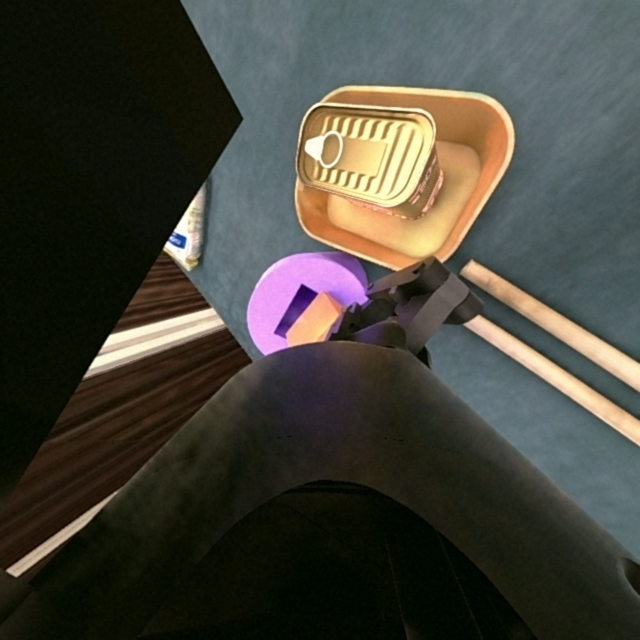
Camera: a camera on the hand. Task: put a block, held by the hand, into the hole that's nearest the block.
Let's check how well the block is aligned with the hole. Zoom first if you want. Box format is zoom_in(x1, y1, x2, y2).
zoom_in(260, 220, 440, 400)
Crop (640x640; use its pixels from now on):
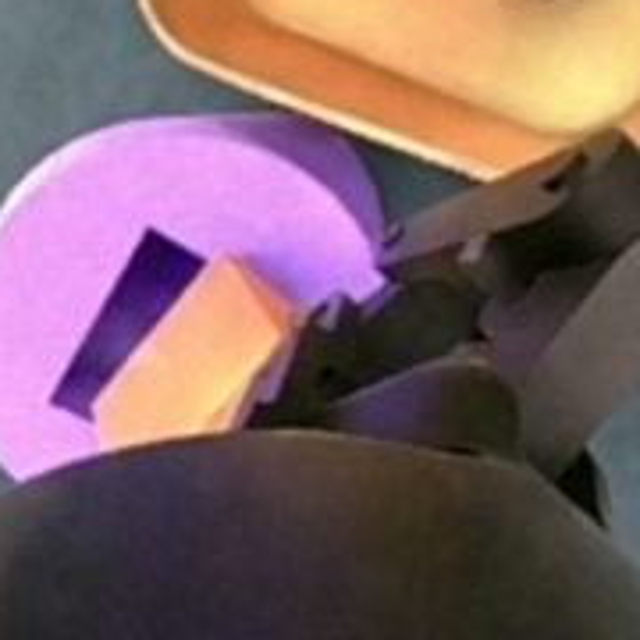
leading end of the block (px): (225, 376)
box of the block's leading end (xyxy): [90, 246, 350, 486]
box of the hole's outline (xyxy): [44, 224, 316, 474]
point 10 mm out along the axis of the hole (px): (185, 376)
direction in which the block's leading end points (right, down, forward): [-0.25, -0.43, 0.87]
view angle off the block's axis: 32°
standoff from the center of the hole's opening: 0.7 cm
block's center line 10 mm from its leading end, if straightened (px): (231, 393)
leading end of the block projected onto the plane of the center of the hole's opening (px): (221, 365)
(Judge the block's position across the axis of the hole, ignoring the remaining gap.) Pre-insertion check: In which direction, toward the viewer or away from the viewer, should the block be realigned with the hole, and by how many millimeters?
Toward the viewer, 5 mm
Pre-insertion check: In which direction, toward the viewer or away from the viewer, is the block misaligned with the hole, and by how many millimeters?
Away from the viewer, 5 mm
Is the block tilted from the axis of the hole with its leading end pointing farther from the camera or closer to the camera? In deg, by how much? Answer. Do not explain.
3° closer
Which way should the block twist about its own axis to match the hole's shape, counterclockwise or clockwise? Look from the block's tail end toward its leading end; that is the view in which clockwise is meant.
counterclockwise
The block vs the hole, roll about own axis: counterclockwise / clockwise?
clockwise
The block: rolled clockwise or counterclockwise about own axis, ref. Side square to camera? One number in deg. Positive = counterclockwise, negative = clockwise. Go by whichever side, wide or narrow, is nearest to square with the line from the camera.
22
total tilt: 6°
